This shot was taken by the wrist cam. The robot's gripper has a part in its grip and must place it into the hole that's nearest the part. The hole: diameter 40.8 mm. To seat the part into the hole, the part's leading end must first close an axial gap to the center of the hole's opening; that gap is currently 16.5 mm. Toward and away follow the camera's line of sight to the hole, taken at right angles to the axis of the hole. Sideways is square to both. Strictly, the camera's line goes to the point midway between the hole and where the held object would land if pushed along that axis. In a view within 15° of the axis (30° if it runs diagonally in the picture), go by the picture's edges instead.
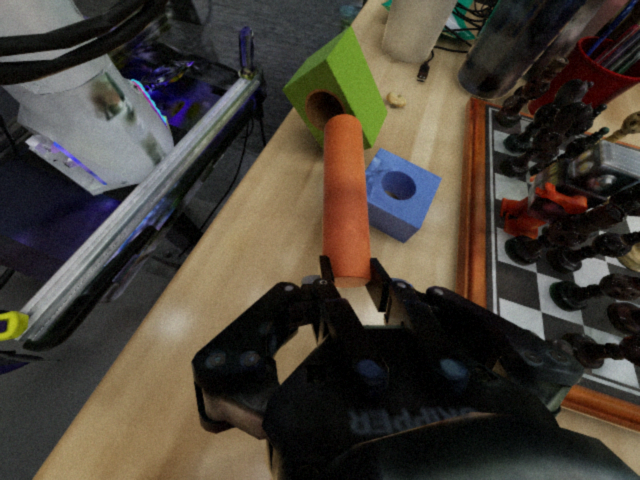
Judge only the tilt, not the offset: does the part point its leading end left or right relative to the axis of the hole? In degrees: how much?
Left, 21.0°

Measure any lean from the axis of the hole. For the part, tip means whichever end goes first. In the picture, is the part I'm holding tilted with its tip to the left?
Yes

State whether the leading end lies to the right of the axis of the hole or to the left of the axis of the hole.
Right

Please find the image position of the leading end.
[342, 130]

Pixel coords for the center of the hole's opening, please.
[325, 112]

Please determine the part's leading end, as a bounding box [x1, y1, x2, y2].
[324, 113, 362, 145]

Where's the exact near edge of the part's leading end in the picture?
[352, 115]

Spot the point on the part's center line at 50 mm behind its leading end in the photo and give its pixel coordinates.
[343, 171]

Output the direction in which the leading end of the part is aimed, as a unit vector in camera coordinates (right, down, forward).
[0.02, -0.92, 0.39]
